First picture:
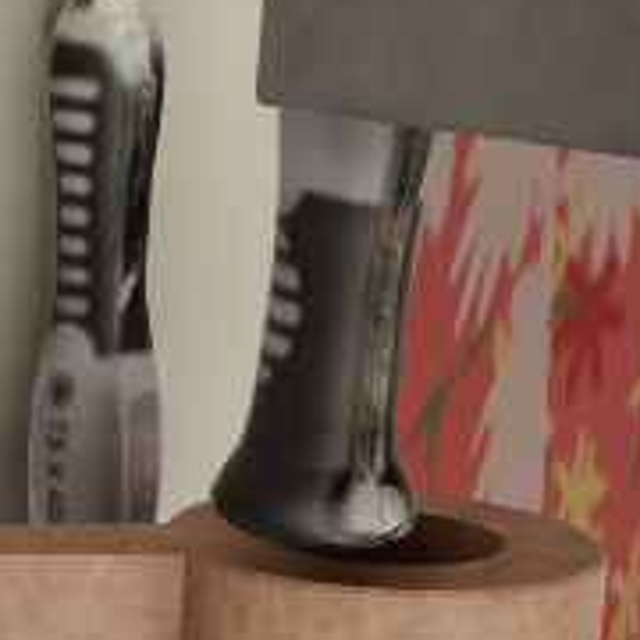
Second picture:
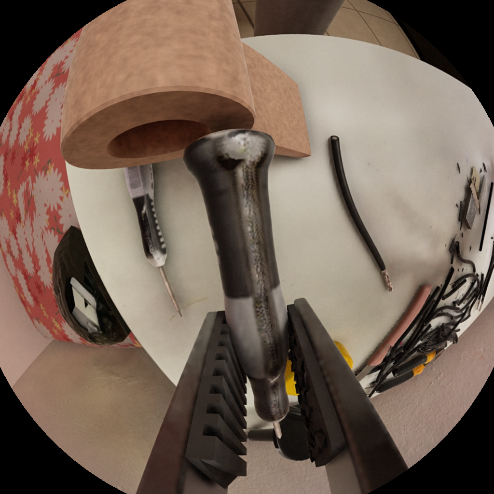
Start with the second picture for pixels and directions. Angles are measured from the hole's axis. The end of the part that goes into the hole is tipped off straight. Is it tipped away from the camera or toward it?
away

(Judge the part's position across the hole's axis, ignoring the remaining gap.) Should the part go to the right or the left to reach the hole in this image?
The left

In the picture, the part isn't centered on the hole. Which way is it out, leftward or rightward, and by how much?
Rightward, 15.0 mm
